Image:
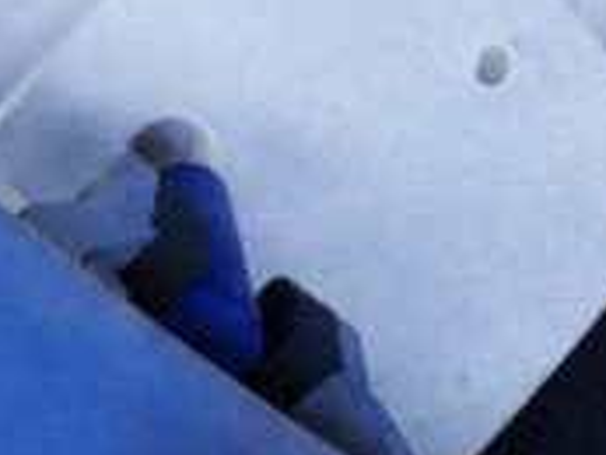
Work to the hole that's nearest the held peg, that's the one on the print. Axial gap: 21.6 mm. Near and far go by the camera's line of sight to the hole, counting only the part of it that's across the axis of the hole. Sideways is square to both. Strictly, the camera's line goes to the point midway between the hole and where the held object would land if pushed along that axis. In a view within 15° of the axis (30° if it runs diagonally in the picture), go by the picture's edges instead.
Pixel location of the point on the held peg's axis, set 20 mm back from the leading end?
(191, 250)
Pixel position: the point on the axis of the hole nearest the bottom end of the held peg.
(192, 195)
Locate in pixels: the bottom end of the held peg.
(185, 202)
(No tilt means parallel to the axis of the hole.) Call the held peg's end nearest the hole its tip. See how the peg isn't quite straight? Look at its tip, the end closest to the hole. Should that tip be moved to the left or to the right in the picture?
Left
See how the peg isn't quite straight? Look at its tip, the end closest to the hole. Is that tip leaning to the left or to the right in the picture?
Right
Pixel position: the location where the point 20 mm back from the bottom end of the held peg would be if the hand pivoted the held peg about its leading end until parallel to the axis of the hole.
(211, 246)
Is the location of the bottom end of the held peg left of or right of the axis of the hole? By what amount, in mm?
2 mm left
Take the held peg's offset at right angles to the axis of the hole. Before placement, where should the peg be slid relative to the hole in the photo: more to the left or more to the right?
It should be slid more to the right.
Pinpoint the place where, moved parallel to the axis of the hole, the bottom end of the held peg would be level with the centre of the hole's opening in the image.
(163, 164)
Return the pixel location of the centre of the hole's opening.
(169, 158)
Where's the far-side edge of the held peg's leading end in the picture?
(206, 237)
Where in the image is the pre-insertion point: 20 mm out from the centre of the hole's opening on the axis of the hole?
(190, 192)
